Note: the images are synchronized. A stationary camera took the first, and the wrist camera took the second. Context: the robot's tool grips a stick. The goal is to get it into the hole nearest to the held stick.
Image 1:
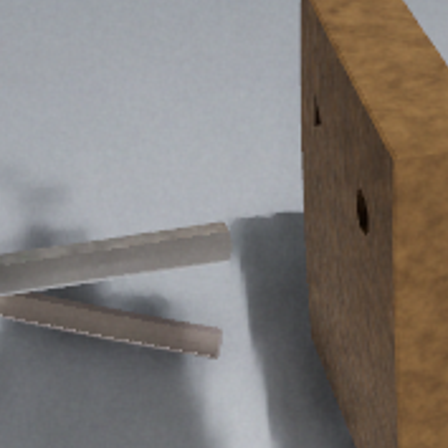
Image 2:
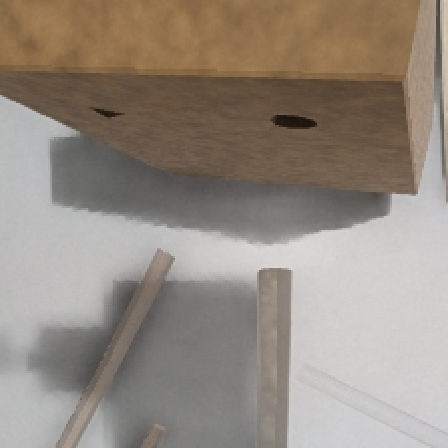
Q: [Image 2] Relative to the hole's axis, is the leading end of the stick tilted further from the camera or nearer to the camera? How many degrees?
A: further, 11 degrees
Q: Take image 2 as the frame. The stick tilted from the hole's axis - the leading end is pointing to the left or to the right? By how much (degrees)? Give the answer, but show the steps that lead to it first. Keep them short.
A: Leading end at (274, 271)
30 mm back along its center line: (271, 428)
If it were straight, that would be at (255, 422)
The difference has a component of 15.8 px to the right
At about 4.87 px/mm, that's 15.8 / 4.87 = 3.2 mm
Its back end leans asin(3.2 / 30) = 6° that way, so its leading end points to the left
=> left, 6 degrees
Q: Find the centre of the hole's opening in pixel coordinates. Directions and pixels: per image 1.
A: (362, 212)
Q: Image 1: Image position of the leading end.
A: (225, 243)
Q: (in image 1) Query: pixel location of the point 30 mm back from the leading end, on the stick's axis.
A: (51, 267)
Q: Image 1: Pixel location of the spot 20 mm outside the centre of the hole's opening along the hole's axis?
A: (247, 232)
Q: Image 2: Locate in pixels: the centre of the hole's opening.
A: (293, 122)
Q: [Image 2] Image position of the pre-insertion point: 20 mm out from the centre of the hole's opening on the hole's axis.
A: (277, 248)
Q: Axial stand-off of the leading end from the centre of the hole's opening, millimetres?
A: 23.9 mm
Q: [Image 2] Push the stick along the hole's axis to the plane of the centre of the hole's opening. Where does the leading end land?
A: (293, 124)
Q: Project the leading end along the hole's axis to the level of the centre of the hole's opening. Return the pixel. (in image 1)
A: (362, 219)
